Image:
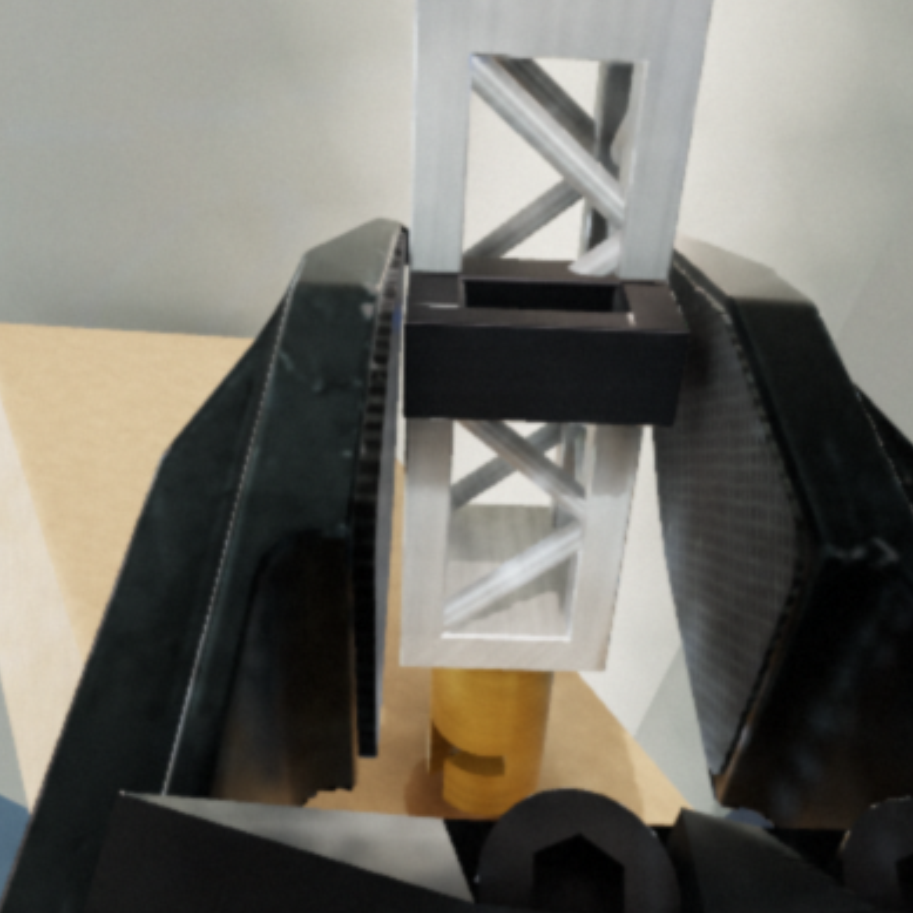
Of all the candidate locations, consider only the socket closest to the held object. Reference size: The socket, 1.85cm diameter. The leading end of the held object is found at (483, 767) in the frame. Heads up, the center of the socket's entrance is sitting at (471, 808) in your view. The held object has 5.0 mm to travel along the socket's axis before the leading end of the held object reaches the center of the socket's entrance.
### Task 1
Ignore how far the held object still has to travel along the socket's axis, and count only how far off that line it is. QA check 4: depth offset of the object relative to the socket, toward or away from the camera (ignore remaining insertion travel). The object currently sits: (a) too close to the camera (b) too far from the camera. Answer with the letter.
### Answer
b
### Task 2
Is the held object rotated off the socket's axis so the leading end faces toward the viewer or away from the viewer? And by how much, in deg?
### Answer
14° away
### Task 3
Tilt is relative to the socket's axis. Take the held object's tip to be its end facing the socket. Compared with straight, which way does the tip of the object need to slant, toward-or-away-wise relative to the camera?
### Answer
Toward the camera
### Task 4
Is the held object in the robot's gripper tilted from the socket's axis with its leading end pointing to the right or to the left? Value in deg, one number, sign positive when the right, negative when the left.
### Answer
11
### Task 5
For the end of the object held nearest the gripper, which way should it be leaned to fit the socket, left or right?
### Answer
right
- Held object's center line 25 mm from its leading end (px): (495, 627)
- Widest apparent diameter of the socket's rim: 146 px
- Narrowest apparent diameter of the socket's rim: 104 px
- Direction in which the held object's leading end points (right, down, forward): [-0.04, 0.88, 0.48]
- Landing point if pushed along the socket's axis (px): (472, 795)
